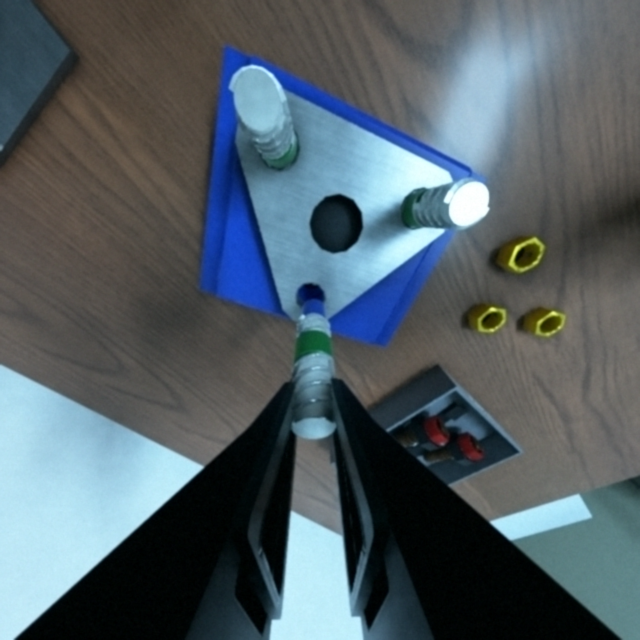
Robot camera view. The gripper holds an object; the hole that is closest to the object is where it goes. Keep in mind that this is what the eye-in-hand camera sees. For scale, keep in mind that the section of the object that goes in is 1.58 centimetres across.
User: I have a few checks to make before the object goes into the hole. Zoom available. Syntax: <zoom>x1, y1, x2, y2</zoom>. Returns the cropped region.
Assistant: <zoom>260, 250, 380, 370</zoom>
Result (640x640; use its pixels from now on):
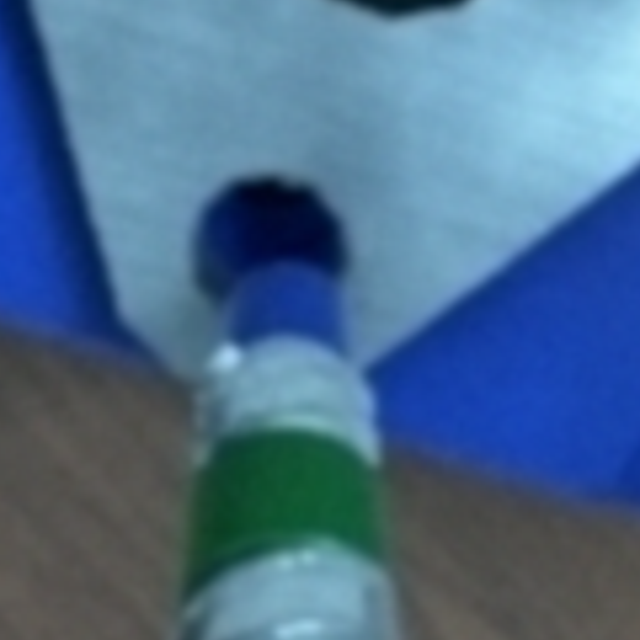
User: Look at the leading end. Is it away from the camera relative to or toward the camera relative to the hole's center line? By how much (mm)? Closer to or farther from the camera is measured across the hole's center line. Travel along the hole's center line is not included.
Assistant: away, 3.2 mm
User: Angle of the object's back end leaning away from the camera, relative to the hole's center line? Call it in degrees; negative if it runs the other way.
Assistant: 9.1
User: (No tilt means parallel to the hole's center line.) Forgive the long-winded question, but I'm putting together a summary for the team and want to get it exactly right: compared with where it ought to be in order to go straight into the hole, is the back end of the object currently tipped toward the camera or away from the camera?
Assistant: Away
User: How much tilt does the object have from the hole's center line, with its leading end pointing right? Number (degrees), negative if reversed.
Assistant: -1.1
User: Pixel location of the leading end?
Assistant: (286, 302)
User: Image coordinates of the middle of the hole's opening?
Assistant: (269, 252)
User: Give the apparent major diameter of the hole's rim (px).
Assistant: 160 px
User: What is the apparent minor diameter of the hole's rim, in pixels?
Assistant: 149 px
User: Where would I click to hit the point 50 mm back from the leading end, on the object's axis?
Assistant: (286, 576)
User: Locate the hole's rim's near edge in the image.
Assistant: (273, 174)
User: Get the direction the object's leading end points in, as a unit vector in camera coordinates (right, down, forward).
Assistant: [-0.02, -0.58, 0.81]
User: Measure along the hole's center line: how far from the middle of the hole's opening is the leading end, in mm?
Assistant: 10.0 mm
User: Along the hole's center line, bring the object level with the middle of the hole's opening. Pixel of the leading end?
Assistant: (287, 275)
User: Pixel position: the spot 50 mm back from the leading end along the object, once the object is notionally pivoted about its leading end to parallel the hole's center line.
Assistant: (280, 511)
